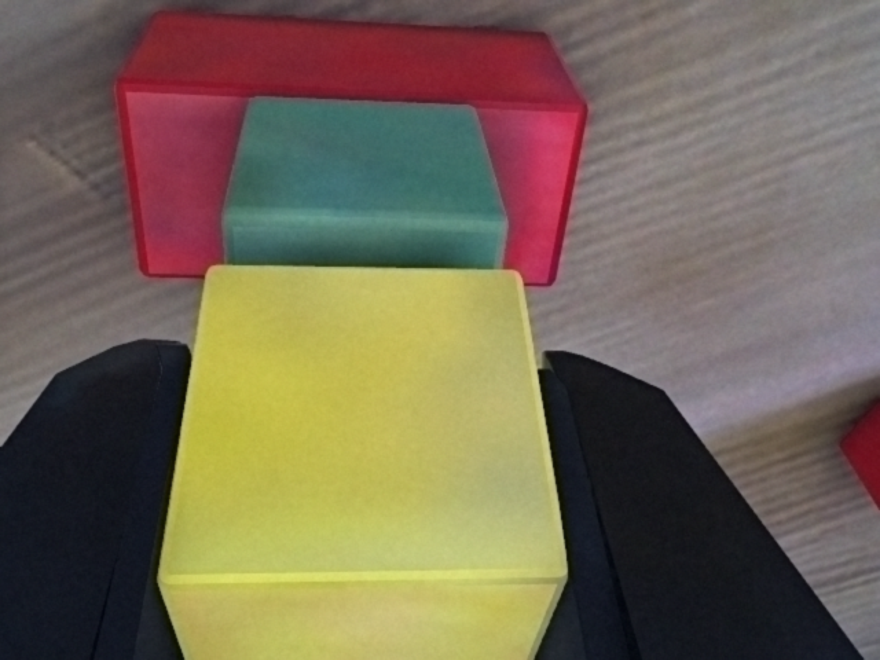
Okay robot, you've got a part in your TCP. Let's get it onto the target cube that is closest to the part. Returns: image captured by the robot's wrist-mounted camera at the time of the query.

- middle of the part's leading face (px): (364, 362)
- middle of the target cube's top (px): (364, 333)
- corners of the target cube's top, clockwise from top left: (218, 211), (512, 219), (482, 432), (236, 433)
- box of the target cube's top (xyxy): [218, 211, 512, 433]
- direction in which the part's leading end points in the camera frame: [-0.06, -0.76, 0.65]
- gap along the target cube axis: 5.9 mm
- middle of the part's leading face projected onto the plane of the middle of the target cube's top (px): (363, 329)
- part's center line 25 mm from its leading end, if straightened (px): (368, 556)

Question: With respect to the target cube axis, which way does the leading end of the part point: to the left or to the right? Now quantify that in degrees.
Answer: right, 1°

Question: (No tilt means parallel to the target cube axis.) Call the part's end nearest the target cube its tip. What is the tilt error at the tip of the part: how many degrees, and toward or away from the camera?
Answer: 13° toward the camera

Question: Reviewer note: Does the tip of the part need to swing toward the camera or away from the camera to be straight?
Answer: The tip needs to swing 13° away from the camera.

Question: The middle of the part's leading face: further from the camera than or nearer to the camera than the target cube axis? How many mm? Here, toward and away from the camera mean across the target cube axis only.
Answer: nearer, 0.7 mm

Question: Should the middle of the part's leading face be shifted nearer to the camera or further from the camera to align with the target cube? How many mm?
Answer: further, 0.7 mm

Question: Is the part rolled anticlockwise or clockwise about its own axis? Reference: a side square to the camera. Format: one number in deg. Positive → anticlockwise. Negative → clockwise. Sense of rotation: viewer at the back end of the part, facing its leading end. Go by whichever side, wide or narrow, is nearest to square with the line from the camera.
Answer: -1
